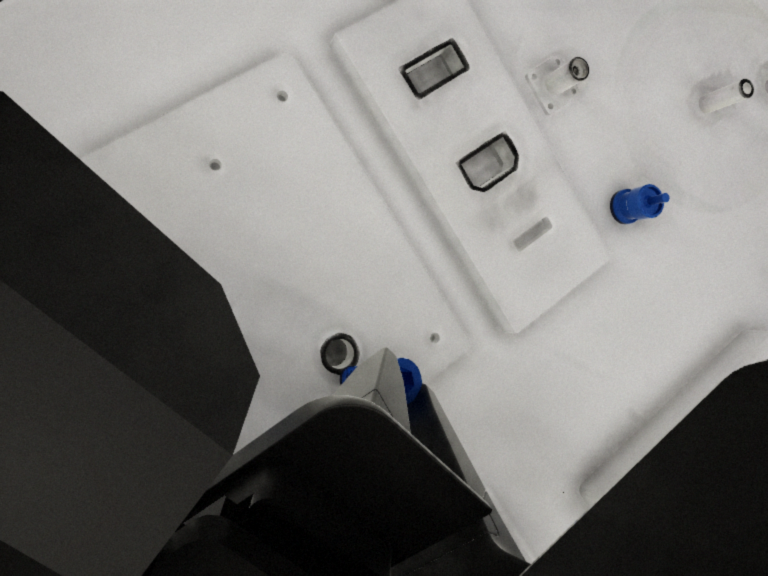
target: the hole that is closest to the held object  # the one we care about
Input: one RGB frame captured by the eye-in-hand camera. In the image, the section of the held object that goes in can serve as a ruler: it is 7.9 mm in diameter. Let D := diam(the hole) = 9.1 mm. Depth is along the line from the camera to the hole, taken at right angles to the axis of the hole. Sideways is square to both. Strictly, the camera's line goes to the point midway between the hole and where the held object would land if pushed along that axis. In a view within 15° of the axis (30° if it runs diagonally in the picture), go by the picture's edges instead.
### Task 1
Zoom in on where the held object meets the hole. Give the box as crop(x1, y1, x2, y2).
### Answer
crop(280, 300, 400, 420)
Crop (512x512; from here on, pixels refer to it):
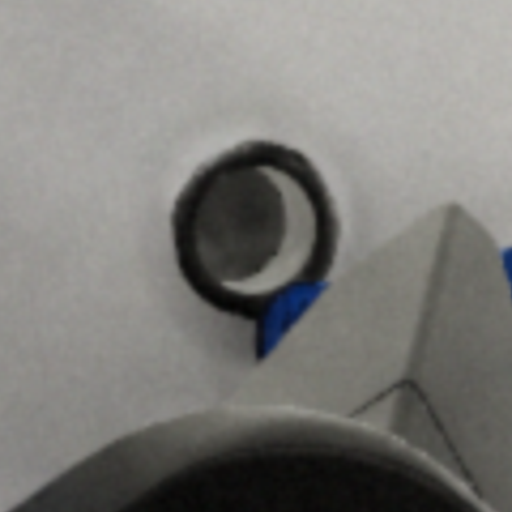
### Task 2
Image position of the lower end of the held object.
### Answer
[301, 338]
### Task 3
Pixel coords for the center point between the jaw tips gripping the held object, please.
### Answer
[470, 327]
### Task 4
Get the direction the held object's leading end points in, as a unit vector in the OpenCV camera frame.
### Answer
[-0.55, 0.11, 0.83]
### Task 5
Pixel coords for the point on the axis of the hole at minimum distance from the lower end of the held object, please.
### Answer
[272, 235]
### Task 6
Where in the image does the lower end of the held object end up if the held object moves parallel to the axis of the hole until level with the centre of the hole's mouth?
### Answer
[284, 331]
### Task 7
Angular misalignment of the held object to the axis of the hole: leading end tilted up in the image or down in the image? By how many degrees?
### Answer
Unclear from this view: somewhere between 21 degrees up and 14 degrees down. A closer look or another angle would help.
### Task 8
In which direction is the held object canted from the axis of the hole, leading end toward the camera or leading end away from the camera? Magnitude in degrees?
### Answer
Hard to tell from this view: probably between 22 degrees toward and 13 degrees away. I'd look again from closer, or from another side.
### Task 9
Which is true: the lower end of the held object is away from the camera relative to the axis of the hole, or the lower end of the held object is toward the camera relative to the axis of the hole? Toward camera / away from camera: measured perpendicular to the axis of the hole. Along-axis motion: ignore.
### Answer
away
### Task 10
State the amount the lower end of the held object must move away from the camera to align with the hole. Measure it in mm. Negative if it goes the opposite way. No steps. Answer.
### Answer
-4.6
